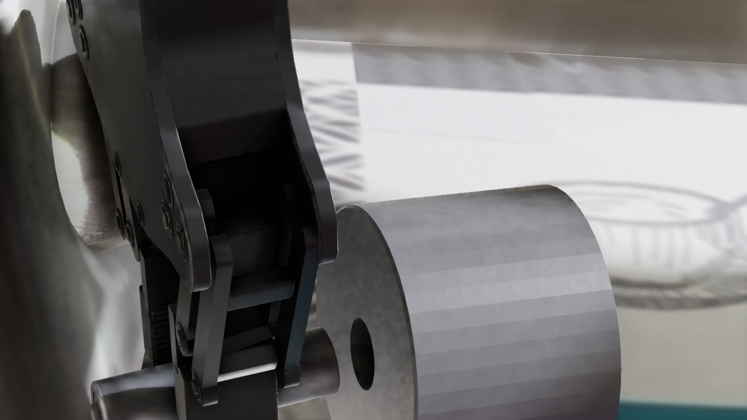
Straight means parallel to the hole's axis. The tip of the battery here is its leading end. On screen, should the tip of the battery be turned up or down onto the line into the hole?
down

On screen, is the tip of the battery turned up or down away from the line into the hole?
up

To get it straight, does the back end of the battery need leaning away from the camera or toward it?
Toward the camera
